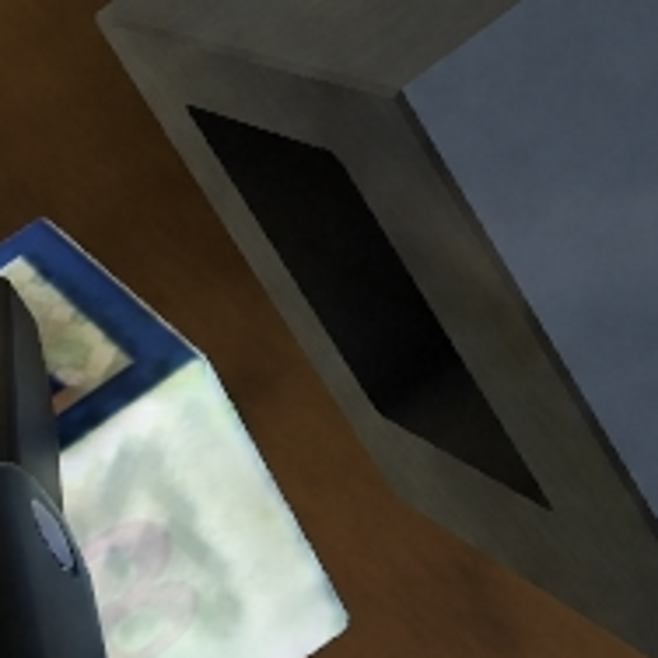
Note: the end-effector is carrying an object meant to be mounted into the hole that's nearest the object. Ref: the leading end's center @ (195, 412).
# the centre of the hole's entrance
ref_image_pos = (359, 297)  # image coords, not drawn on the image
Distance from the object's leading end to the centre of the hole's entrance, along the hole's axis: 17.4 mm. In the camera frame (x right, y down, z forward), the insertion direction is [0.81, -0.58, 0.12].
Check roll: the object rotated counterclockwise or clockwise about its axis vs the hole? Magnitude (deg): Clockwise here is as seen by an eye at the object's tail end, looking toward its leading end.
14° clockwise
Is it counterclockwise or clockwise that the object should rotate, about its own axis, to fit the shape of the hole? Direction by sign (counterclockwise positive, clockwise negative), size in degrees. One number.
+14
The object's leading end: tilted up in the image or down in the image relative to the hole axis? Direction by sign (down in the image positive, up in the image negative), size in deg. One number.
+1
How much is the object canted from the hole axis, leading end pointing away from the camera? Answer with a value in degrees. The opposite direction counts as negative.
+1
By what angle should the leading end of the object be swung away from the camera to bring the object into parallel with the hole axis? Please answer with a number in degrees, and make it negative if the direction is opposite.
-1
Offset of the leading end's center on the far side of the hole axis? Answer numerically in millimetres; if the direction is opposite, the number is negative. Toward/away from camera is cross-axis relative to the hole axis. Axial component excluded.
-3.9
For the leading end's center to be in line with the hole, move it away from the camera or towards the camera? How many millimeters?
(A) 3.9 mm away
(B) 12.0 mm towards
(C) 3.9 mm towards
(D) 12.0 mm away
A
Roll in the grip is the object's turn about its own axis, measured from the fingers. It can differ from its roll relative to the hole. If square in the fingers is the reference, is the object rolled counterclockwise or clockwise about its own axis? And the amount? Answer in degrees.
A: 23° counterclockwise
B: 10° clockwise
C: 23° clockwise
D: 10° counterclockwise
B
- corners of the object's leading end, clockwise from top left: (41, 208), (207, 352), (358, 627), (186, 461)
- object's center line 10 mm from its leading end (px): (95, 484)
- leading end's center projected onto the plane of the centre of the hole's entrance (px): (365, 287)
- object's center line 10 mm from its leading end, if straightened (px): (96, 485)
